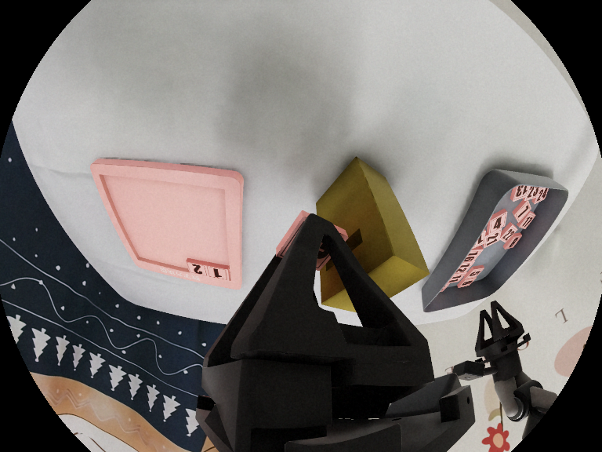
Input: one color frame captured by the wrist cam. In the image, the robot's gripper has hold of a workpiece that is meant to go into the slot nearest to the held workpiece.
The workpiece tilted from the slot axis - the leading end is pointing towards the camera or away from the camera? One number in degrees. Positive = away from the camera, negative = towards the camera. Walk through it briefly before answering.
Leading end at (332, 251)
30 mm back along its center line: (288, 234)
If it were straight, that would be at (288, 233)
The difference has a component of 0.4 px towards the camera
At about 0.6 px/mm, that's 0.4 / 0.6 = 0.7 mm
Its rear end leans asin(0.7 / 30) = 1° that way, so its leading end points away from the camera
Answer: 1
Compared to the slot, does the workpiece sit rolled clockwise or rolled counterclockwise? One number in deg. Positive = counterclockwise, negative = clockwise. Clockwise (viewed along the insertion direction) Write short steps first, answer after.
Across its leading end, its midline runs from (318, 267) to (347, 233)
Matched to the slot, that would run from (317, 263) to (348, 237)
So it's rolled about 11° counterclockwise
Answer: 11
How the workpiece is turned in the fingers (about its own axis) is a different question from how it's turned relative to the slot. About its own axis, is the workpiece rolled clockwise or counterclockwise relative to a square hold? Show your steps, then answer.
Across its leading end, its midline runs from (318, 267) to (347, 233)
Square in the fingers, that would run from (317, 263) to (348, 237)
So it's rolled about 11° counterclockwise
Answer: Counterclockwise
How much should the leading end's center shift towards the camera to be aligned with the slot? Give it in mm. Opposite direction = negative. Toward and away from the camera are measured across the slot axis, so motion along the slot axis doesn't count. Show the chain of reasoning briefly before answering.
Leading end at (332, 251), slot at (342, 250)
Gap along the axis ≈ 7.1 mm
Pushed straight in, it lands at (341, 255)
Its miss has a component of 0.7 px towards the camera
Scale that way ≈ 0.91 px/mm
Offset = 0.7 / 0.91 = 0.8 mm
Answer: -0.8
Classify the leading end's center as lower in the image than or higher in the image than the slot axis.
Lower
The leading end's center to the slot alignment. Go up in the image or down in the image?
Up
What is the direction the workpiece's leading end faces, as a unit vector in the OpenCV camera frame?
[0.85, 0.36, 0.38]
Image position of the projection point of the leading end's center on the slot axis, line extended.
(333, 247)
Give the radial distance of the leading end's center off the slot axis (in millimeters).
2.8 mm
